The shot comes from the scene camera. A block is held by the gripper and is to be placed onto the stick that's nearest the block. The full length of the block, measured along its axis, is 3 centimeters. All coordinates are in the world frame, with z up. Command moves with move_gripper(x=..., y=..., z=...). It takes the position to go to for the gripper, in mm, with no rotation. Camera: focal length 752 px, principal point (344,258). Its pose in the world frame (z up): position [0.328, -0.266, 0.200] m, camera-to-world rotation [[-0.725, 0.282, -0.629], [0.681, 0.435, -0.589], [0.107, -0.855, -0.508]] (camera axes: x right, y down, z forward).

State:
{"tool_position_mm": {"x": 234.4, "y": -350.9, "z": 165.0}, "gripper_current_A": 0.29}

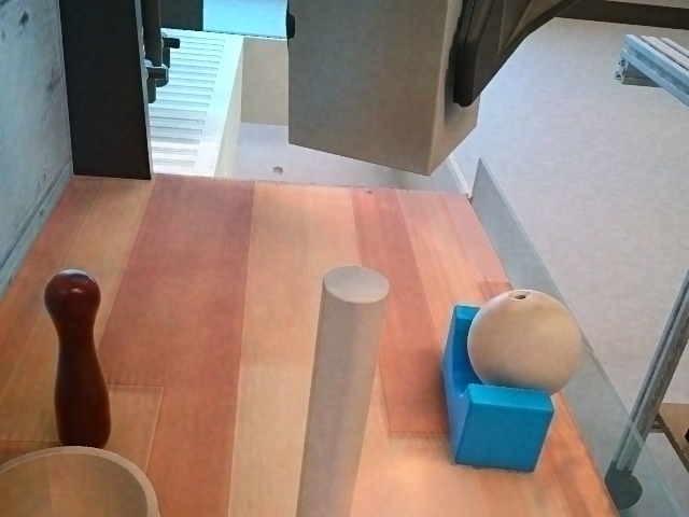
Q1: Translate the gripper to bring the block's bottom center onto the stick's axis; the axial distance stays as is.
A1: move_gripper(x=233.7, y=-353.8, z=165.0)
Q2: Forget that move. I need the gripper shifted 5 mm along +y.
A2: move_gripper(x=234.4, y=-345.9, z=165.0)
